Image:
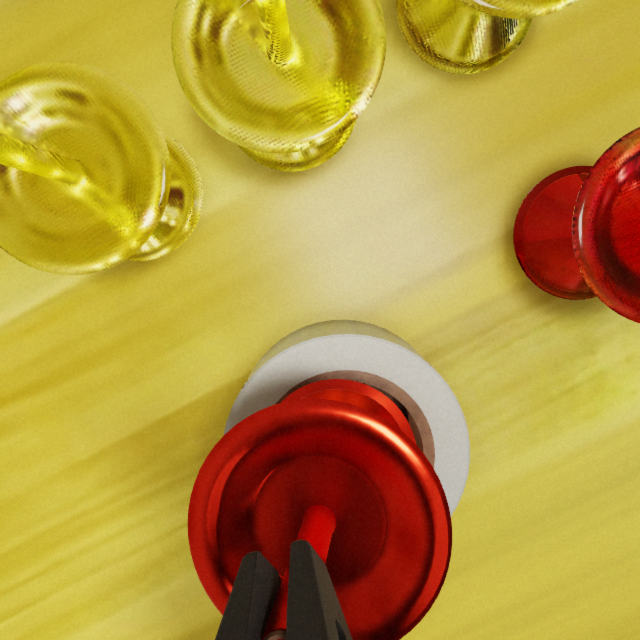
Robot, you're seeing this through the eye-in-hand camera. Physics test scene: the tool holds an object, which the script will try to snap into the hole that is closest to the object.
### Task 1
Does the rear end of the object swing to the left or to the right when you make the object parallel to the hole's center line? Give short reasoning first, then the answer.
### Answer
Leading end at (337, 456)
50 mm back along its center line: (325, 499)
If it were straight, that would be at (342, 514)
The difference has a component of 15.7 px to the left
At about 3.12 px/mm, that's 15.7 / 3.12 = 5.0 mm
Its rear end leans asin(5.0 / 50) = 6° that way, so its leading end points to the right
Final answer: right
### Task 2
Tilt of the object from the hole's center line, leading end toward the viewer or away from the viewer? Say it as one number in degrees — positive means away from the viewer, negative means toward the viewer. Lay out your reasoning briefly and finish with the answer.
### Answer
If it were straight, the object would be seen about 21° from end-on
It's seen about 16° from end-on
Its rear end leans 21 - 16 = 5° toward the viewer, so its leading end points away from the viewer
Final answer: +5
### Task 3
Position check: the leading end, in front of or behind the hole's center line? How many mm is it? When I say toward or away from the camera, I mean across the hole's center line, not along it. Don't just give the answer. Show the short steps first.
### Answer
Leading end at (337, 456), hole at (346, 457)
Gap along the axis ≈ 5.6 mm
Pushed straight in, it lands at (337, 451)
Its miss has a component of 6.5 px toward the viewer
Scale that way ≈ 2.28 px/mm
Offset = 6.5 / 2.28 = 2.9 mm
Final answer: in front, 2.9 mm
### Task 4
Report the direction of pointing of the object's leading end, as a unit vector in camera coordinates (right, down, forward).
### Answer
[0.11, -0.03, 0.99]
